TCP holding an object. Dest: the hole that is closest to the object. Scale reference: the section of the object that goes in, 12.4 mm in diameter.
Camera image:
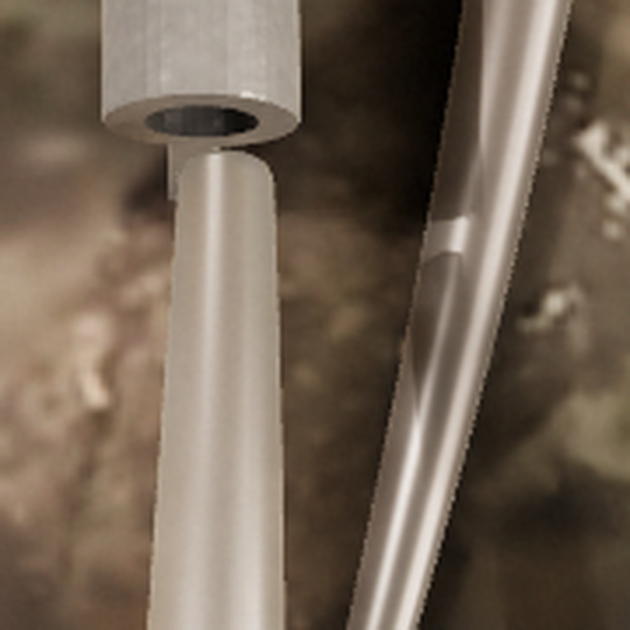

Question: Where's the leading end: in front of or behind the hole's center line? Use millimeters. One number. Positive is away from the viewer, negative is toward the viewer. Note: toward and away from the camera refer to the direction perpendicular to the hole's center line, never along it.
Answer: -2
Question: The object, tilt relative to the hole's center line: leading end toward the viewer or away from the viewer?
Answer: Away
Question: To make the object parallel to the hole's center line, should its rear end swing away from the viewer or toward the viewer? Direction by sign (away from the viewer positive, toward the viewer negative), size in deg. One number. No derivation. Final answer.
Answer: 21.5
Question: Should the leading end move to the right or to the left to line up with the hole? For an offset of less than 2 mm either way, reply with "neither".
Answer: Left
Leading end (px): (226, 172)
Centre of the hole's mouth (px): (201, 122)
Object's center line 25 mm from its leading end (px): (222, 366)
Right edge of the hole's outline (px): (259, 123)
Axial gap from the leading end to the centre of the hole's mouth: 7 mm
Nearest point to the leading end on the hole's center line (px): (201, 176)
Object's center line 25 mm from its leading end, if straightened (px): (225, 387)
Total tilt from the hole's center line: 21.5 degrees
